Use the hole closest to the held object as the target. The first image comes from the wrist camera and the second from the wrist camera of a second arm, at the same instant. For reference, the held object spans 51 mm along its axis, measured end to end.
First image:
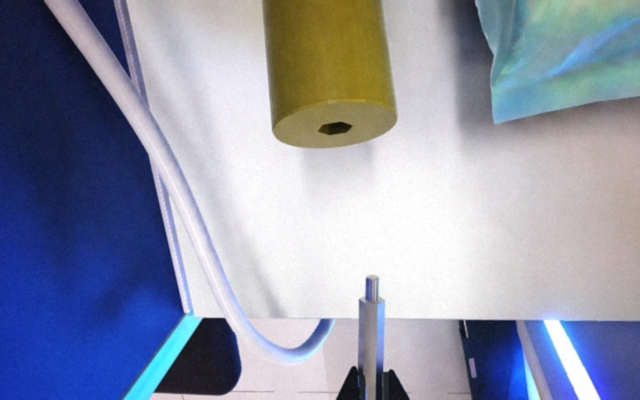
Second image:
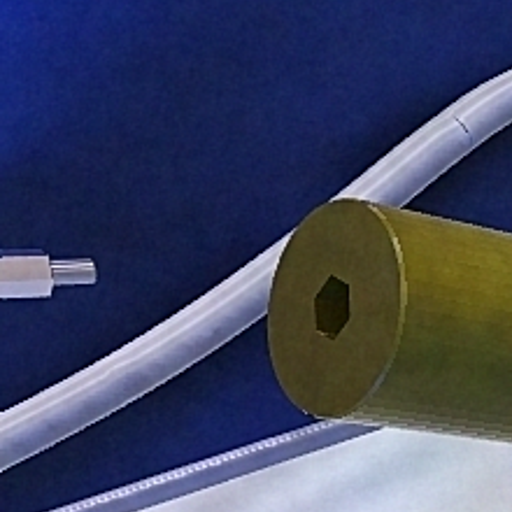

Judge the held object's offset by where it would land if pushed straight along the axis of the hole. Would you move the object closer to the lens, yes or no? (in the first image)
No
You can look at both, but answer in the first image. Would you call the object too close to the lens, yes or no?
Yes
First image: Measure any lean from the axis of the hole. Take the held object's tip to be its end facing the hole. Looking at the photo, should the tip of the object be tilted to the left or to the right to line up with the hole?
To the left.
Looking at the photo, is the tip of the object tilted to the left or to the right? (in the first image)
To the right.
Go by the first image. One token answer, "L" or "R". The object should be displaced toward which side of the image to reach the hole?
L
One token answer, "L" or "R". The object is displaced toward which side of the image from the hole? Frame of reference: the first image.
R
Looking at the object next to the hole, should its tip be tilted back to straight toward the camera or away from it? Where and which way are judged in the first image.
Its tip should be tilted back away from the camera.
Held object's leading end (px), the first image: [372, 276]
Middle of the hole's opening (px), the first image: [335, 128]
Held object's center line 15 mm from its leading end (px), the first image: [371, 343]
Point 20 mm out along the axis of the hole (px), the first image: [344, 213]
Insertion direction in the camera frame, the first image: [-0.10, -0.98, 0.18]
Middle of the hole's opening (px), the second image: [332, 307]
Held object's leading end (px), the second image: [93, 270]
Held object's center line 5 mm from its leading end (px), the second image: [46, 272]
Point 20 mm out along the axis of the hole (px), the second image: [188, 282]
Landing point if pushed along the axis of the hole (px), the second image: [352, 316]
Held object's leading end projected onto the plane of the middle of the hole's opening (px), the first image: [354, 125]
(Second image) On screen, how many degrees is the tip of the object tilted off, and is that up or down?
13.1°, up
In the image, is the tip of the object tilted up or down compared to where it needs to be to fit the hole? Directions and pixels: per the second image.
up
